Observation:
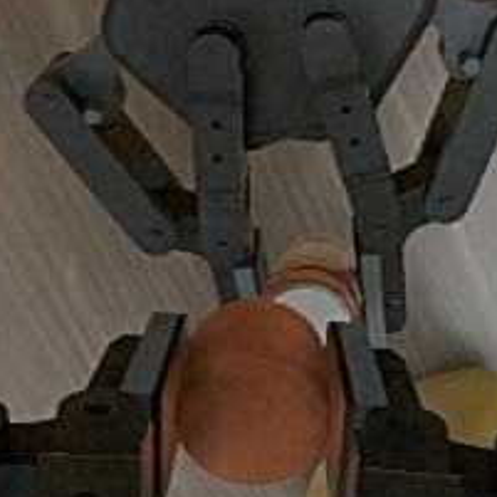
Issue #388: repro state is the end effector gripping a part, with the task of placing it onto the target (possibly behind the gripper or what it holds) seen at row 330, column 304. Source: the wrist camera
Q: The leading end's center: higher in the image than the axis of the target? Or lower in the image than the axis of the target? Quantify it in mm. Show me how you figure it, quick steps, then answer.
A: Leading end at [255, 362], target at [304, 330]
Gap along the axis ≈ 37.3 mm
Pushed straight on, it lands at [274, 321]
Its miss has a component of 8.3 px toward the top of the picture
Scale that way ≈ 4.03 px/mm
Offset = 8.3 / 4.03 = 2.1 mm
So: Higher, 2.1 mm
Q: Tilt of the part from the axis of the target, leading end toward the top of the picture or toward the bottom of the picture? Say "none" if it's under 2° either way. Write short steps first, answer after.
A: Leading end at [255, 362]
20 mm back along its center line: [253, 411]
If it were straight, that would be at [241, 392]
The difference has a component of 18.6 px toward the bottom of the picture
At about 5.41 px/mm, that's 18.6 / 5.41 = 3.4 mm
Its rear end leans asin(3.4 / 20) = 10° that way, so its leading end points toward the top of the picture
So: Up
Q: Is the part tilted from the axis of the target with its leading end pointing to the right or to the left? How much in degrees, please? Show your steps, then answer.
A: Leading end at [255, 362]
20 mm back along its center line: [253, 411]
If it were straight, that would be at [241, 392]
The difference has a component of 11.7 px to the right
At about 5.7 px/mm, that's 11.7 / 5.7 = 2.1 mm
Its rear end leans asin(2.1 / 20) = 6° that way, so its leading end points to the left
So: Left, 6°
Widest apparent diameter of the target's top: 93 px
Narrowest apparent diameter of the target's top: 90 px
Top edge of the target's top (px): [305, 284]
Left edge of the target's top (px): [257, 329]
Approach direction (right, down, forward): [0.13, -0.09, 0.99]
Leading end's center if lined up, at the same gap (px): [292, 373]
